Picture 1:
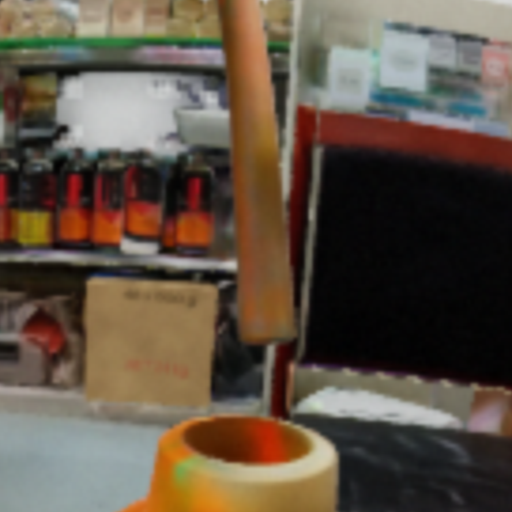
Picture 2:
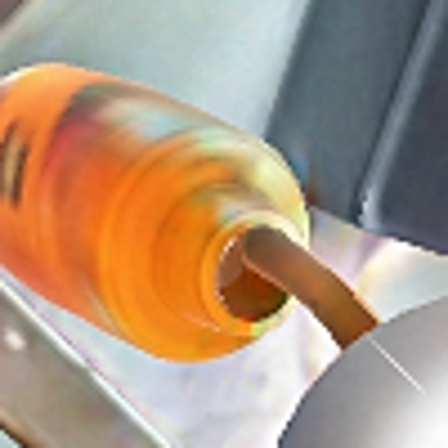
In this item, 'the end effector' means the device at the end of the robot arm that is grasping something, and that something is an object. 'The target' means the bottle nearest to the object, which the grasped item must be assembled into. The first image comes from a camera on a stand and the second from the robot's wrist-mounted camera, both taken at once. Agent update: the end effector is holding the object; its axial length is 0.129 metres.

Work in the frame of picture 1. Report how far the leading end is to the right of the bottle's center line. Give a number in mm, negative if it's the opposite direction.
1
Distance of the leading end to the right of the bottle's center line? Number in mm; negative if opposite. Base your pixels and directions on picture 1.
1
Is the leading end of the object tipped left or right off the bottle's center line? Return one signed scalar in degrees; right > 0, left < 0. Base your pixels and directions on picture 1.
11
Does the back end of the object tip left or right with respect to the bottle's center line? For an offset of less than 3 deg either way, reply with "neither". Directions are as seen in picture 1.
left
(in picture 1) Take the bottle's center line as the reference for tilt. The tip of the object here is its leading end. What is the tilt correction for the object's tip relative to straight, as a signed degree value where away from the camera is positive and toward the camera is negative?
+11°
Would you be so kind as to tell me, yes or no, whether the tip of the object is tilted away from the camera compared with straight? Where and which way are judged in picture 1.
No
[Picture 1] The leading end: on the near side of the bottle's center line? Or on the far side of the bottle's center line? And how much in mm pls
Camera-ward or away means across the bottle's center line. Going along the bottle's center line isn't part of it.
far side, 8 mm
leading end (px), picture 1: [269, 345]
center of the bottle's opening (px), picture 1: [248, 439]
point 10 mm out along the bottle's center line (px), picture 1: [256, 354]
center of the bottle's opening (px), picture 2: [257, 274]
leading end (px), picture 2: [261, 245]
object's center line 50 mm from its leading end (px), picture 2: [353, 343]
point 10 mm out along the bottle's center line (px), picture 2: [288, 289]
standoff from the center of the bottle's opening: 9 mm
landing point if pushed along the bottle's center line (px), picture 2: [233, 233]
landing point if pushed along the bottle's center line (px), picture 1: [262, 416]
